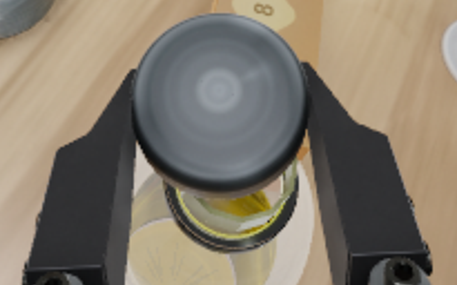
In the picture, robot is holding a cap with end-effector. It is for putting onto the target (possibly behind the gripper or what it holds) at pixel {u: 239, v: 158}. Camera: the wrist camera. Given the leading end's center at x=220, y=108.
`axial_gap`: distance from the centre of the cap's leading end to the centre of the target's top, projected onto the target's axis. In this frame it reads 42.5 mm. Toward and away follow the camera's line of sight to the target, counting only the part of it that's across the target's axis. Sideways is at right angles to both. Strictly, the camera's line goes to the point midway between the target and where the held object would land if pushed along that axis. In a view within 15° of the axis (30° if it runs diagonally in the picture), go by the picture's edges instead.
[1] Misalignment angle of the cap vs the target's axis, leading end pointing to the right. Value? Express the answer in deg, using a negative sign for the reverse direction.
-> 7

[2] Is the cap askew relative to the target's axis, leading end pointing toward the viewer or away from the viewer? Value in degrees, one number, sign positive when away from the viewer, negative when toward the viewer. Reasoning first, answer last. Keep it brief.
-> Leading end at x=220, y=108
10 mm back along its center line: x=219, y=95
If it were straight, that would be at x=227, y=90
The difference has a component of 7.1 px toward the viewer
At about 4.12 px/mm, that's 7.1 / 4.12 = 1.7 mm
Its rear end leans asin(1.7 / 10) = 10° that way, so its leading end points away from the viewer
=> 10

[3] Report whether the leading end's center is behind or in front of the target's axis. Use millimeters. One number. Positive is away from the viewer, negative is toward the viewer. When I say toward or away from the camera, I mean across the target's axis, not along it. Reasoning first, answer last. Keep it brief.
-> Leading end at x=220, y=108, target at x=239, y=158
Gap along the axis ≈ 42.5 mm
Pushed straight on, it lands at x=196, y=167
Its miss has a component of 28.1 px toward the viewer
Scale that way ≈ 3.4 px/mm
Offset = 28.1 / 3.4 = 8.3 mm
=> -8.3
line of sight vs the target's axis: 22°
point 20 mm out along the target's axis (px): x=252, y=133
